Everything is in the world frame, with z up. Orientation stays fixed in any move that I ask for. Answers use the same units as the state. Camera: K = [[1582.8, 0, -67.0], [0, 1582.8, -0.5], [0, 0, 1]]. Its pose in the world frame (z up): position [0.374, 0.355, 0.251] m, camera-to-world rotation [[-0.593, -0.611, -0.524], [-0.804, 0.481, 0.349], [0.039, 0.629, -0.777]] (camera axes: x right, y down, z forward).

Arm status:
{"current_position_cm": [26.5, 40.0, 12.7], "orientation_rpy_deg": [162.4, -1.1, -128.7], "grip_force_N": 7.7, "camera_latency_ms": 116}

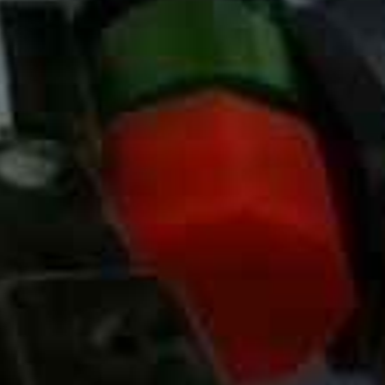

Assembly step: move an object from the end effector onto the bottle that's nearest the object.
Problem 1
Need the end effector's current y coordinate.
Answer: 40.0 cm

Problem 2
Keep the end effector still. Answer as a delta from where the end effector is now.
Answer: [0.0, 0.0, 0.0]
